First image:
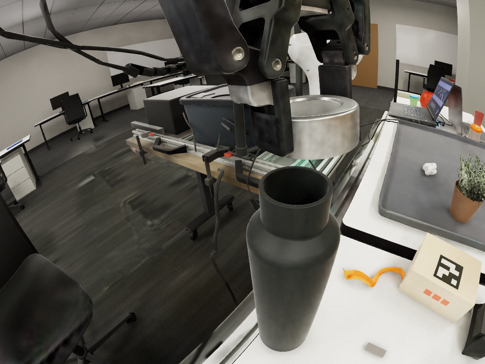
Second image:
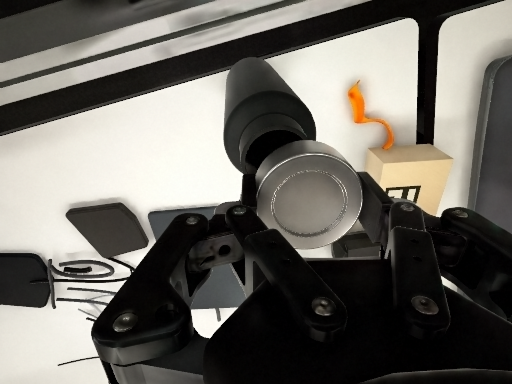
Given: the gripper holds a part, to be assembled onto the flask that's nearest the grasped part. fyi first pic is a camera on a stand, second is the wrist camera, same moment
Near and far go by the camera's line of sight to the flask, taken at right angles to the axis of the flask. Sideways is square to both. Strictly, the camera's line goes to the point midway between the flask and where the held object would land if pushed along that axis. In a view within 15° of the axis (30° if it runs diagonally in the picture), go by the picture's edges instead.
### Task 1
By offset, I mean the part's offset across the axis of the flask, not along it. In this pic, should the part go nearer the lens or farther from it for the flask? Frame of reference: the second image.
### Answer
Nearer

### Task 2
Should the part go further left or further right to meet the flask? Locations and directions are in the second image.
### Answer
left

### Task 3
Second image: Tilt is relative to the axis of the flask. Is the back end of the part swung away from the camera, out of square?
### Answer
No

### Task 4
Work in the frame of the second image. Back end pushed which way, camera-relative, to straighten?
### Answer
Away from the camera.
